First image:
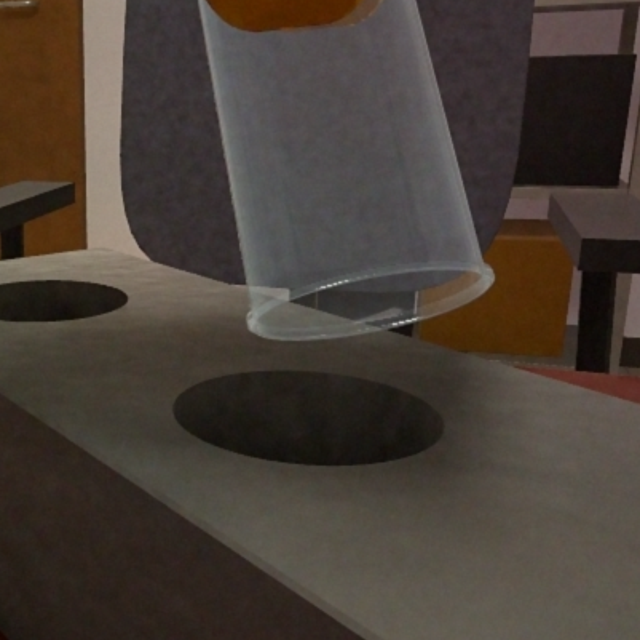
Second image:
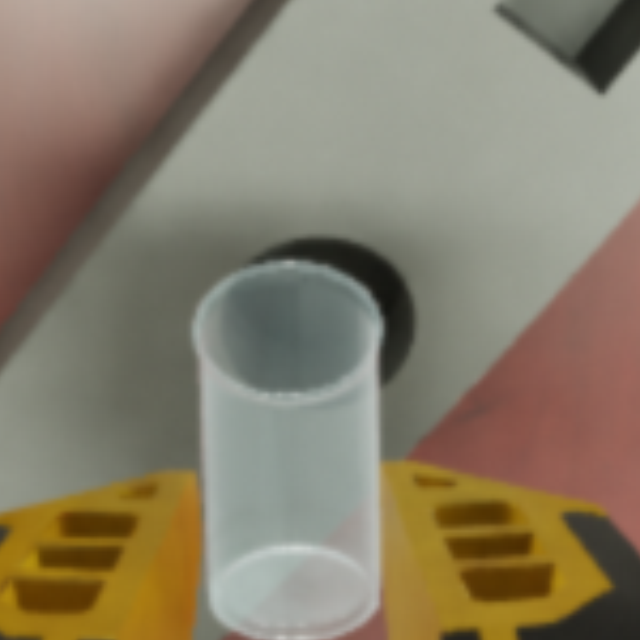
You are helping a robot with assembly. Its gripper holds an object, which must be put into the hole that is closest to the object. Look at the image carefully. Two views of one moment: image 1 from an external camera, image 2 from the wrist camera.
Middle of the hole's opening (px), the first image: (303, 411)
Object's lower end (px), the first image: (365, 303)
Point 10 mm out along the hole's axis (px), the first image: (307, 341)
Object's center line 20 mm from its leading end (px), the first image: (334, 157)
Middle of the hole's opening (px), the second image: (318, 326)
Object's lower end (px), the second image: (287, 331)
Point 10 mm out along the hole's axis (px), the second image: (319, 352)
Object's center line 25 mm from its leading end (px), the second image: (290, 440)
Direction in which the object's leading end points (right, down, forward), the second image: [-0.01, -0.49, 0.87]
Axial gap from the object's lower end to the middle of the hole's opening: 14.4 mm
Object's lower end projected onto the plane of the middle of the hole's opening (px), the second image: (287, 293)
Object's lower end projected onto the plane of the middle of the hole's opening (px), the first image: (358, 404)
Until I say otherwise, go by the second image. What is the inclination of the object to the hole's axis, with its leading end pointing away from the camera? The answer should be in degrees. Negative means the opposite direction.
-15
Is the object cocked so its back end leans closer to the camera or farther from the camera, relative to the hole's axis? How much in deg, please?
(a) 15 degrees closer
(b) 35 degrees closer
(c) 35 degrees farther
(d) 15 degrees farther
d
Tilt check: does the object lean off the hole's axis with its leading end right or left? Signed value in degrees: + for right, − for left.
-1
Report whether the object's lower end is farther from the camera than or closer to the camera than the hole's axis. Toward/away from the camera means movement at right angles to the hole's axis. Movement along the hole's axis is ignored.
Closer
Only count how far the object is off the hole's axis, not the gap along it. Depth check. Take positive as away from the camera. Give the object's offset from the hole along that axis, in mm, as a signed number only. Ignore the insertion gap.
-6.7
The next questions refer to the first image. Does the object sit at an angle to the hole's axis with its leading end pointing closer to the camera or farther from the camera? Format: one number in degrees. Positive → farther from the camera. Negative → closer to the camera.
-1
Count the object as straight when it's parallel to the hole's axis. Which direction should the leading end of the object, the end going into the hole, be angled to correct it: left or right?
left
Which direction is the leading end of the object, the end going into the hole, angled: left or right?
right
